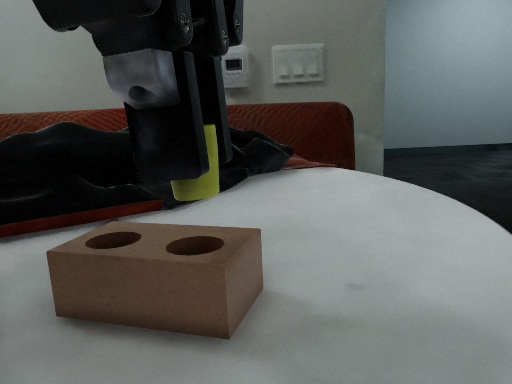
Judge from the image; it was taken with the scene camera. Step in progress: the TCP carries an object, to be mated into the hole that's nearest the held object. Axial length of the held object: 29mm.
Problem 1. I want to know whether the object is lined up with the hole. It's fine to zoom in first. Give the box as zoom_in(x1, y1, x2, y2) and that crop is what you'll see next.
zoom_in(120, 150, 260, 290)
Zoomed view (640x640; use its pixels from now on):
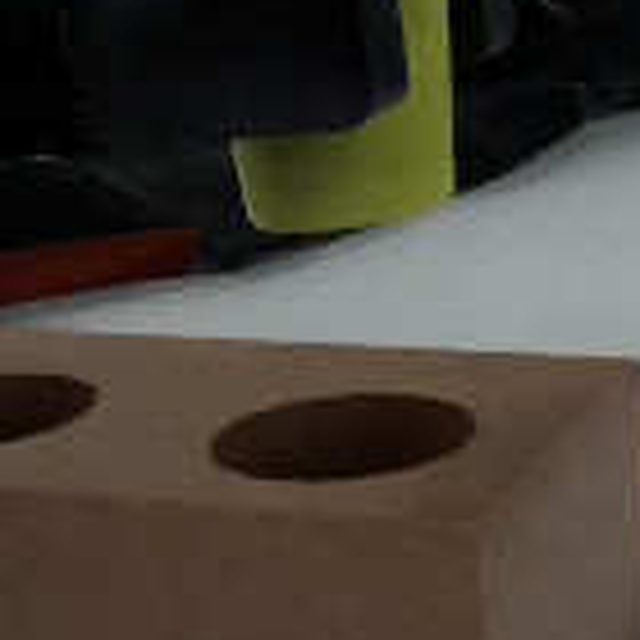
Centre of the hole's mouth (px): (344, 434)
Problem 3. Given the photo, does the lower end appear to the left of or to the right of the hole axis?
Right
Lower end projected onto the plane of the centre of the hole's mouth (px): (368, 413)
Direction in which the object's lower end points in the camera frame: [0.10, 0.97, 0.21]
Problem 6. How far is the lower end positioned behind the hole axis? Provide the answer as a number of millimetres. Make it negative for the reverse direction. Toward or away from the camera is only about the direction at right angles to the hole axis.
5
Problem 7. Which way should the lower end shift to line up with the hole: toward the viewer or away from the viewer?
Toward
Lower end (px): (352, 209)
